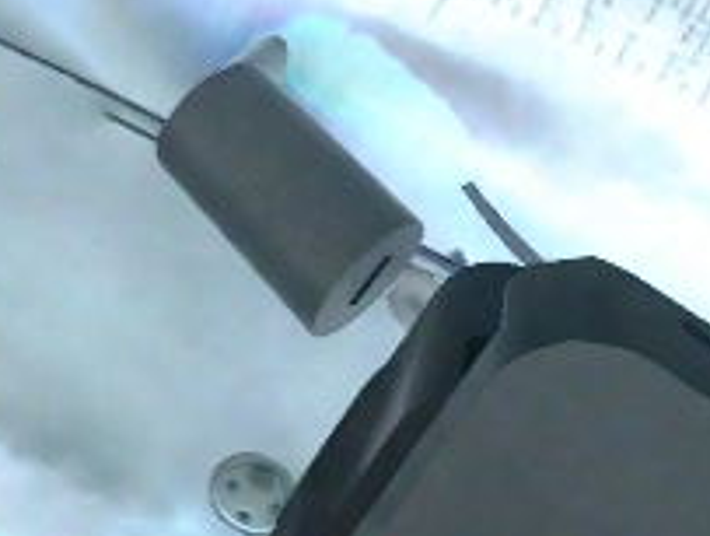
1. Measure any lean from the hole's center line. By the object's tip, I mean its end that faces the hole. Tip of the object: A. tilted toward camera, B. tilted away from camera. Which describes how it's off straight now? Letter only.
B
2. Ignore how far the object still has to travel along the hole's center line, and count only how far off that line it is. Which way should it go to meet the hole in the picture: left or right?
Left
